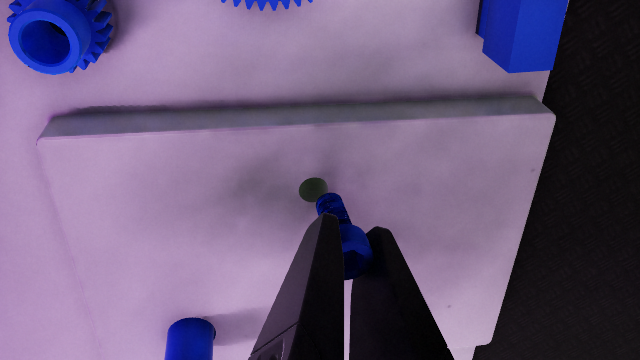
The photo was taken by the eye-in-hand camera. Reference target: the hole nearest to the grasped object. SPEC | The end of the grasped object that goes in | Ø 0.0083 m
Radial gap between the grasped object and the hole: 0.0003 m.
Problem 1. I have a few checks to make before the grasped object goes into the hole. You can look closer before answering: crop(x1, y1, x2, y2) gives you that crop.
crop(270, 150, 410, 290)
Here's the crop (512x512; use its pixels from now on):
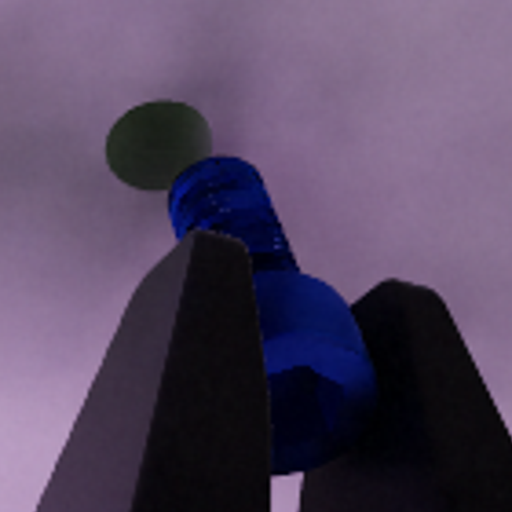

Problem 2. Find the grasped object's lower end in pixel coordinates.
(214, 194)

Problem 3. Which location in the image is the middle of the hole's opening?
(159, 147)

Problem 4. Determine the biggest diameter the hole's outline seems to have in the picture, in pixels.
106

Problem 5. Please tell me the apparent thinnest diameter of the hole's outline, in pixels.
87

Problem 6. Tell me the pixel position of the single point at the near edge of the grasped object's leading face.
(204, 153)

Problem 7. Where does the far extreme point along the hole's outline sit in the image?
(170, 189)

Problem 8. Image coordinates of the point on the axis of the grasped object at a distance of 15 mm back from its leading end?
(249, 300)

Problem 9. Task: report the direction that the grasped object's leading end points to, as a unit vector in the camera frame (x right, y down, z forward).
[-0.16, -0.50, 0.85]

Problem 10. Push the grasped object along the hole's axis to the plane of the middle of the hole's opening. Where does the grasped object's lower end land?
(205, 159)

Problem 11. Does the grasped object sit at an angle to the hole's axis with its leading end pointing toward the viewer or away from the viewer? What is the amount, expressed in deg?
2° away

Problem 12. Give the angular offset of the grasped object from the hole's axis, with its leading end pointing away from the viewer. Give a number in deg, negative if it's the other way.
2

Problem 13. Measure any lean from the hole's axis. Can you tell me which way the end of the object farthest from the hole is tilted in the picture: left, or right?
Right

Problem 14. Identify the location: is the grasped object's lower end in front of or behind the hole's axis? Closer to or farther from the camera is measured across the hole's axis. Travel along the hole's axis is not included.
behind

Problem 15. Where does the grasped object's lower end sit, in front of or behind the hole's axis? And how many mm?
2 mm behind

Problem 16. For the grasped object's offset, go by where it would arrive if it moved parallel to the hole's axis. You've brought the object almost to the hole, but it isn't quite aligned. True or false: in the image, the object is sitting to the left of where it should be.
False

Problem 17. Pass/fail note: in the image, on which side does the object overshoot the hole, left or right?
Right
